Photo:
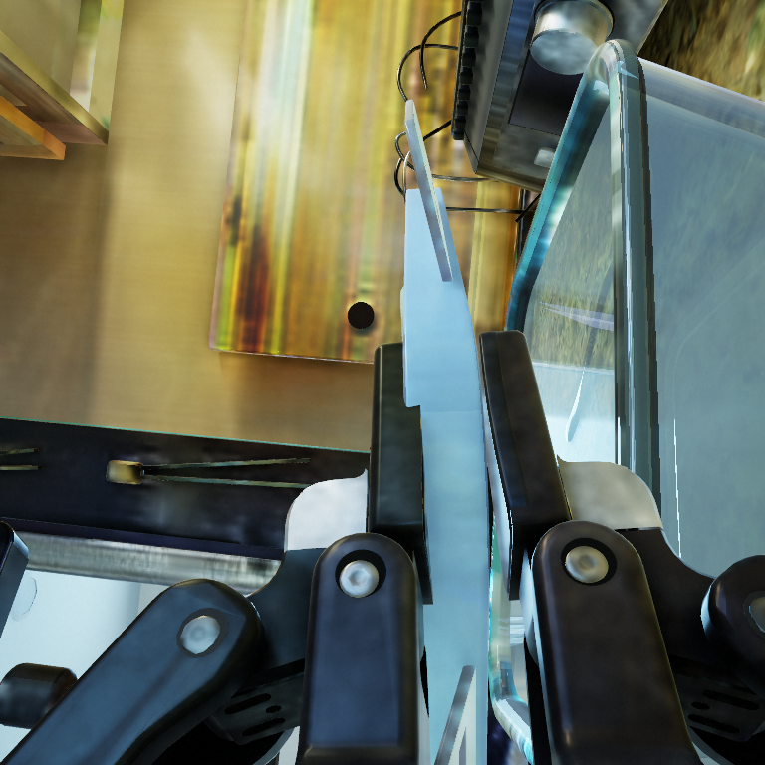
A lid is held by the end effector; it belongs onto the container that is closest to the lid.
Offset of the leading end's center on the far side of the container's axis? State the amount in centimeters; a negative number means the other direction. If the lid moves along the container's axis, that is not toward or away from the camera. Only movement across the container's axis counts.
0.94
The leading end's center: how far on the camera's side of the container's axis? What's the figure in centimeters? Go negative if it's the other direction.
-0.94
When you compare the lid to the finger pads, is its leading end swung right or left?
right
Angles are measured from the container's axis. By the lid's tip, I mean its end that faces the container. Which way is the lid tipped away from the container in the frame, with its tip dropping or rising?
rising
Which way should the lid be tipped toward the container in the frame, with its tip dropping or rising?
dropping
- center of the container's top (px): [531, 436]
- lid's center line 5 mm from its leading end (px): [439, 507]
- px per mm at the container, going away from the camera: 0.6
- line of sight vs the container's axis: 80 deg
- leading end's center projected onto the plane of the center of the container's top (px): [520, 513]
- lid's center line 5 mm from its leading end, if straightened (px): [439, 505]
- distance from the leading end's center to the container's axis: 2.45 cm
